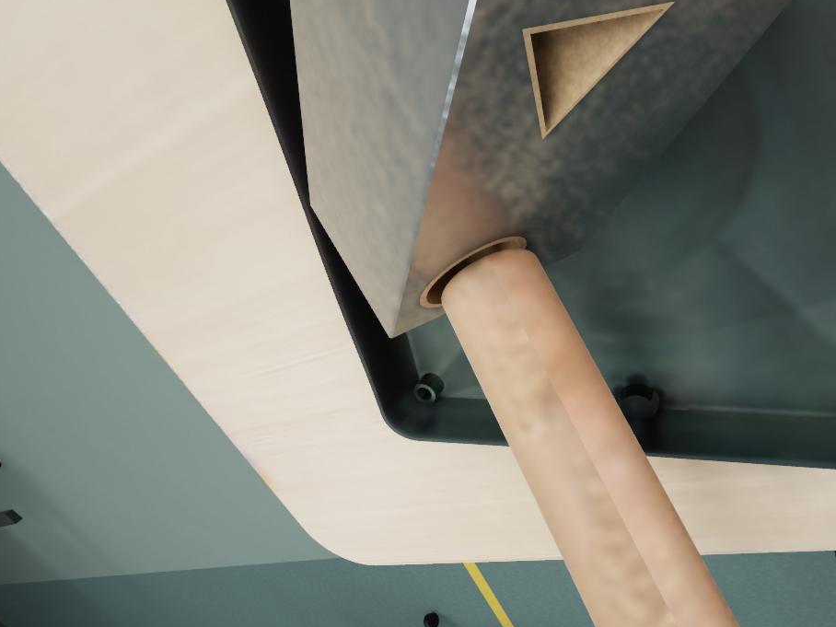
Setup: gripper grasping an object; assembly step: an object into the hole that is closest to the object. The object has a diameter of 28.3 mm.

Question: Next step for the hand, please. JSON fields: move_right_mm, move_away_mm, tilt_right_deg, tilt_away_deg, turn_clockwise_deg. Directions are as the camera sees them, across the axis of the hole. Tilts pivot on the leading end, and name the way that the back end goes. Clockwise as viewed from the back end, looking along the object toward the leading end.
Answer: {"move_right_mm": -2.5, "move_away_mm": -0.2, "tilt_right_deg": 5, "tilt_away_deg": 9, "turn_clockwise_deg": 0}
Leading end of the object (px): [488, 279]
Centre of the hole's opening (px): [474, 273]
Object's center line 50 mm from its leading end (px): [575, 447]
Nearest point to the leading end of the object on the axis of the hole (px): [480, 283]
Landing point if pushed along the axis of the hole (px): [482, 269]
